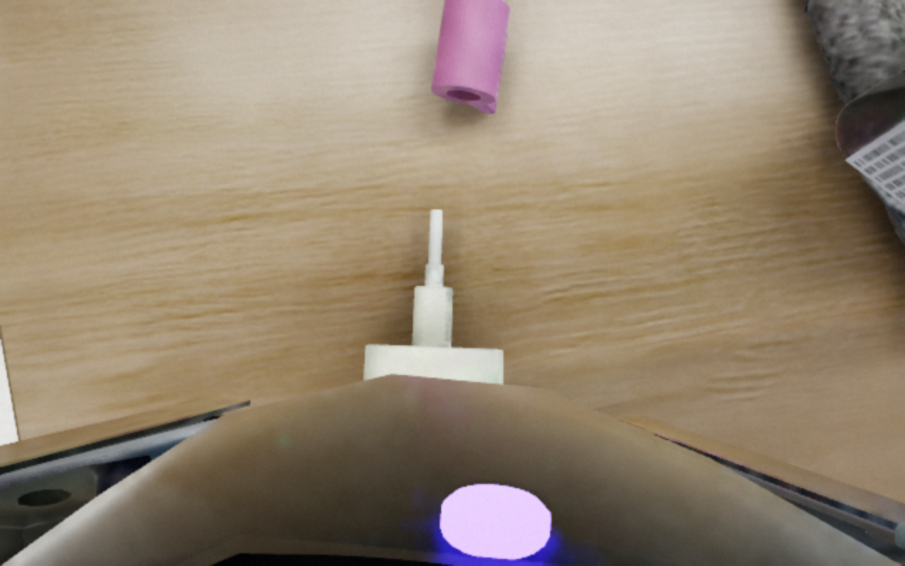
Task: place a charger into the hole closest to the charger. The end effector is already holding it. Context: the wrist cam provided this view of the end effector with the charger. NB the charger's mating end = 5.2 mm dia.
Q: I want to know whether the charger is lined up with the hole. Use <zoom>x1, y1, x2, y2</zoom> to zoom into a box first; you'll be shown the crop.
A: <zoom>270, 50, 580, 360</zoom>
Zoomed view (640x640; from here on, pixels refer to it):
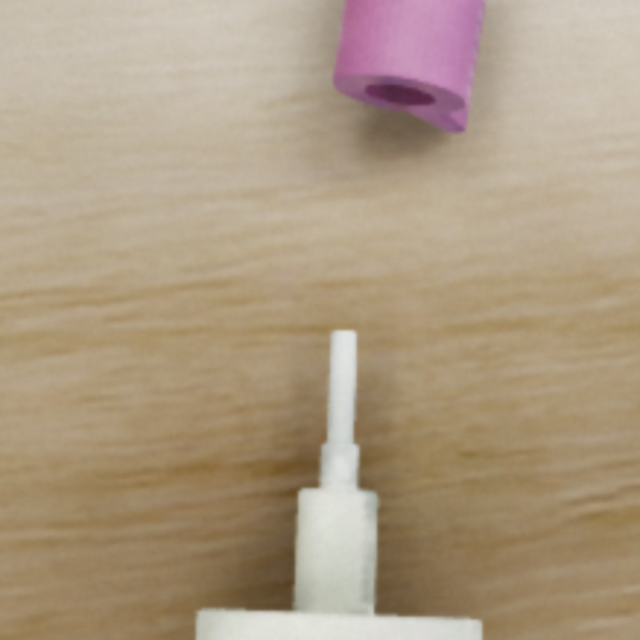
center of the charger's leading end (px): (344, 333)
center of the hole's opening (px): (399, 94)
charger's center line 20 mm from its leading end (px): (338, 468)
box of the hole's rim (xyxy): [363, 83, 435, 105]
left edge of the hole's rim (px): (363, 88)
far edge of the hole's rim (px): (397, 103)
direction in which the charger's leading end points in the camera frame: [0.03, -0.98, 0.20]
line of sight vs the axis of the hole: 76°

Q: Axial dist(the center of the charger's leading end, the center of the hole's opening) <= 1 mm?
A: no
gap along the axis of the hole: 34.4 mm
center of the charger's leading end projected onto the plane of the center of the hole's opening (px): (380, 95)
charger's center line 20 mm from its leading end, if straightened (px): (323, 470)

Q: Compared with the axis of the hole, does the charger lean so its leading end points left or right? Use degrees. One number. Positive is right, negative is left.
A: -6

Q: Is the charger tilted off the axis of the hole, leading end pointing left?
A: yes

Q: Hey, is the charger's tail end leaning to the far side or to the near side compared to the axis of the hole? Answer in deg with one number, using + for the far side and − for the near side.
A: -15

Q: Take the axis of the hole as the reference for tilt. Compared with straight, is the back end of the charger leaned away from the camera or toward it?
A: Toward the camera

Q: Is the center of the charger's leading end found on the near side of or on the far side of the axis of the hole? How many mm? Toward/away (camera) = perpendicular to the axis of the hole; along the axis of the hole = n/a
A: 2.3 mm to the far side

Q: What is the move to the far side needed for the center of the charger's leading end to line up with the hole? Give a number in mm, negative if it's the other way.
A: -2.3
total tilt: 16°
